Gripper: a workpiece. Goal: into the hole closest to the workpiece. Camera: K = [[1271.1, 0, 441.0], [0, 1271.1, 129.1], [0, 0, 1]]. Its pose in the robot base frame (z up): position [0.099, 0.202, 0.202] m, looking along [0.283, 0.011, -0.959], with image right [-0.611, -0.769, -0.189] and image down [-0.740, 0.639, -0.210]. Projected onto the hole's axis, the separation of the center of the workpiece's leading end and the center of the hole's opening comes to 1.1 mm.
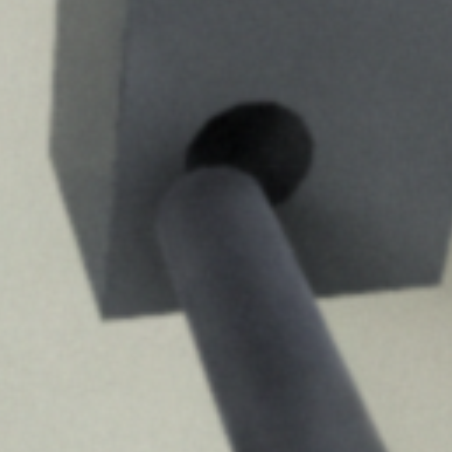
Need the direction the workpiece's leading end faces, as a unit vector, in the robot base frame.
[0.82, -0.03, -0.58]
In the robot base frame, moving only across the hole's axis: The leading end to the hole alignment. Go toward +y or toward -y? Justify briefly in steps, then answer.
Move to the right ≈ 5.7 mm, along [-0.15, -0.96, -0.23]
Move further from the camera ≈ -1.9 mm, along [-0.54, 0.28, -0.80]
y: 5.7 × -0.96 + -1.9 × 0.28 = -6.0 mm
Final answer: -y
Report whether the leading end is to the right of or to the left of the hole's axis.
left
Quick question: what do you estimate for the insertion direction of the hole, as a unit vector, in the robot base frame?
[0.83, 0.00, -0.56]
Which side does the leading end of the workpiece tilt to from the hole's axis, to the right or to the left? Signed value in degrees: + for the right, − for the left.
2
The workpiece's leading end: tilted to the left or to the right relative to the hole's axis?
right
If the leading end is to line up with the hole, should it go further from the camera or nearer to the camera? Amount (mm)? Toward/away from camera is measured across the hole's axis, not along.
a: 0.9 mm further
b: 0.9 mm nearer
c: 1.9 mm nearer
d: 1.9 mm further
c
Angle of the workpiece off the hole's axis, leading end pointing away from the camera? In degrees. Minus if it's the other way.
1
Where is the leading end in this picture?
[208, 206]
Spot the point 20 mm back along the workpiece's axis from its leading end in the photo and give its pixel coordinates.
[260, 332]
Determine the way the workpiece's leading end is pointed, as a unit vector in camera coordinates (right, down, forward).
[-0.37, -0.50, 0.78]
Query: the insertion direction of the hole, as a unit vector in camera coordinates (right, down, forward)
[-0.40, -0.50, 0.77]
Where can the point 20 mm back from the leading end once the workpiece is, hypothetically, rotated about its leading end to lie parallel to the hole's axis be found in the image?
[268, 331]
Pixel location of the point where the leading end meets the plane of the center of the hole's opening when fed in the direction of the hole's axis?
[205, 200]
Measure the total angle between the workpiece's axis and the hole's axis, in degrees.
2
